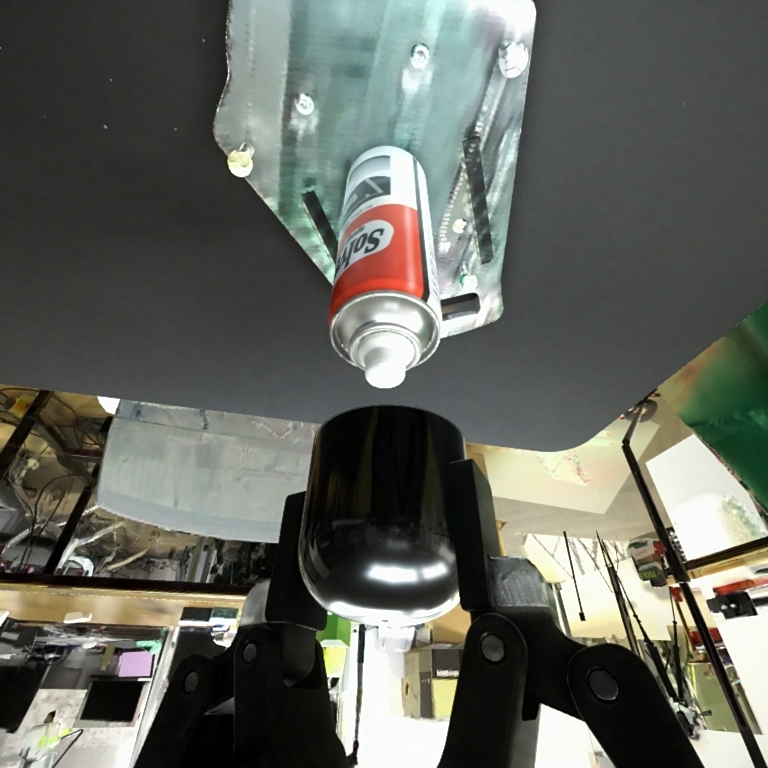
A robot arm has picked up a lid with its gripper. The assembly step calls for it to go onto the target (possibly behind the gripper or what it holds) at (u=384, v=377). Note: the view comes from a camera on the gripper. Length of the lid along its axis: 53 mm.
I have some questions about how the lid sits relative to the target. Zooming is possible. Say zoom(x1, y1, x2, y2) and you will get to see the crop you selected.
zoom(220, 230, 630, 640)
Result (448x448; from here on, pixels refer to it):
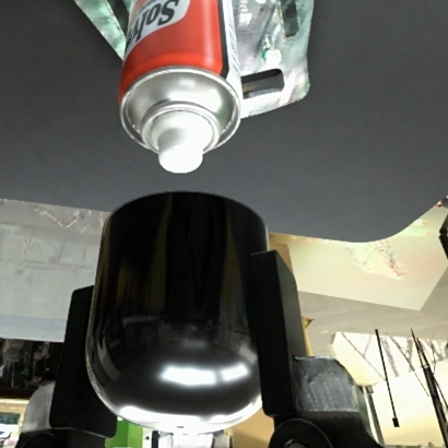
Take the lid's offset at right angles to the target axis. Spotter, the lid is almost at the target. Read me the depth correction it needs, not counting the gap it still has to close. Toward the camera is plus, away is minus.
-4.5 mm
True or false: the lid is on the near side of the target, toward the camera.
True
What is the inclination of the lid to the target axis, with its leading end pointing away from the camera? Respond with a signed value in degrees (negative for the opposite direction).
1.3
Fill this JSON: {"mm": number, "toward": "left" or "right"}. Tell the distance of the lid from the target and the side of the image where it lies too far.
{"mm": 1.8, "toward": "right"}
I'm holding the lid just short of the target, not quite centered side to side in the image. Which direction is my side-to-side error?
Rightward.
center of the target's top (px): [180, 161]
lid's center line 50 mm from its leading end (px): [181, 414]
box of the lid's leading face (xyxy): [102, 190, 268, 274]
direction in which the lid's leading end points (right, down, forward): [0.03, -0.77, 0.63]
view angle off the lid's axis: 60.0°
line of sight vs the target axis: 51.1°
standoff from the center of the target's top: 35.7 mm
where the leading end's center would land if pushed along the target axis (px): [185, 153]
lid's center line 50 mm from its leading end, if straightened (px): [184, 415]
